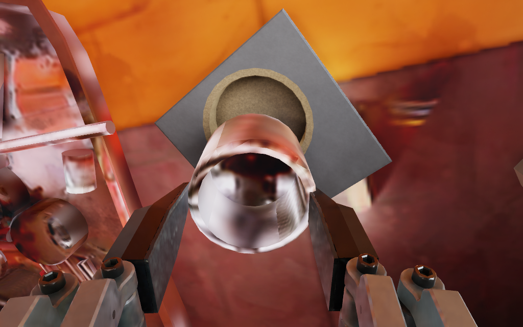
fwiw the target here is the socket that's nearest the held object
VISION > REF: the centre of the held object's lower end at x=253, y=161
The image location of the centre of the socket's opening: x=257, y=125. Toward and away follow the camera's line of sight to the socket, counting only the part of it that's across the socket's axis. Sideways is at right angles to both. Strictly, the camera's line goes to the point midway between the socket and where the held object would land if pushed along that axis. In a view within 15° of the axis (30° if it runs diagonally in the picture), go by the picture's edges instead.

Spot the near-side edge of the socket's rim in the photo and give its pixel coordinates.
x=278, y=80
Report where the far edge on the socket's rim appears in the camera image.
x=238, y=166
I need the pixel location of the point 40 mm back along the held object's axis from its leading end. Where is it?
x=253, y=196
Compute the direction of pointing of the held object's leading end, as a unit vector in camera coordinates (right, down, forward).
[-0.02, -0.38, 0.93]
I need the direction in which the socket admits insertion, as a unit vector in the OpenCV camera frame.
[0.13, -0.37, 0.92]
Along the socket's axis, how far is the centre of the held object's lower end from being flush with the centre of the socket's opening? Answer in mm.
12.3 mm
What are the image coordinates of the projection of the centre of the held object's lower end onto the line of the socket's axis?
x=253, y=132
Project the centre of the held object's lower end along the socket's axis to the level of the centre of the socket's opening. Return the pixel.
x=256, y=154
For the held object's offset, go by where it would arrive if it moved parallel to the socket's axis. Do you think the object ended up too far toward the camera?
No
